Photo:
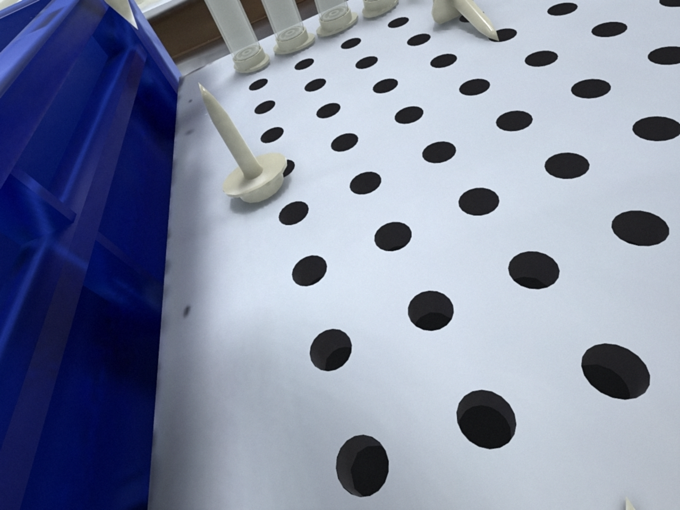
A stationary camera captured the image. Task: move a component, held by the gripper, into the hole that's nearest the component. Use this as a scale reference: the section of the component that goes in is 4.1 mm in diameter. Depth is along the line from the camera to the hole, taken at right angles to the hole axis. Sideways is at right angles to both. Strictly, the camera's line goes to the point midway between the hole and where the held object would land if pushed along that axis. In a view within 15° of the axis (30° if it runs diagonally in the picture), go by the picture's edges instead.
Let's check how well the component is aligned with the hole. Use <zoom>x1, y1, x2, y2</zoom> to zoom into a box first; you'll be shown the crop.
<zoom>0, 0, 410, 410</zoom>
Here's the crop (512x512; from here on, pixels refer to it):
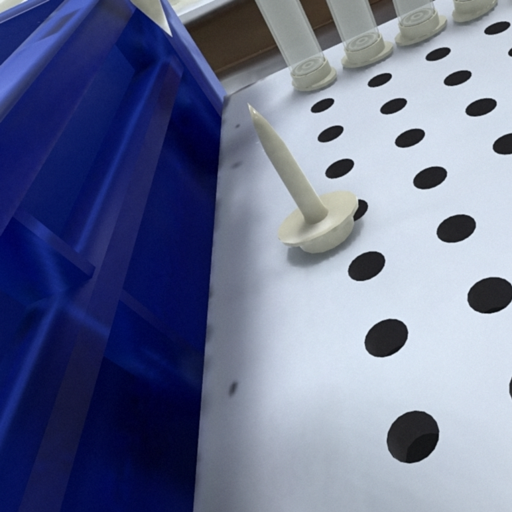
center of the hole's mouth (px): (386, 337)
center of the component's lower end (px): (172, 37)
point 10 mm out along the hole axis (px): (369, 310)
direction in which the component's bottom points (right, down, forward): [0.18, 0.43, 0.89]
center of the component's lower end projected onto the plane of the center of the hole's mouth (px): (359, 316)
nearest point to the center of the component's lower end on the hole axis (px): (202, 44)
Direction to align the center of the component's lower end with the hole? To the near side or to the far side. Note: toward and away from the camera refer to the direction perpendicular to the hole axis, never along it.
near side
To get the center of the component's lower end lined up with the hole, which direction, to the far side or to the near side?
near side
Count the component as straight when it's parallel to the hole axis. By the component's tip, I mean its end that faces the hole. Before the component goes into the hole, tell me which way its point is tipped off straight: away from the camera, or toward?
Away
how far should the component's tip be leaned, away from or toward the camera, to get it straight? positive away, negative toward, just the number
-13°
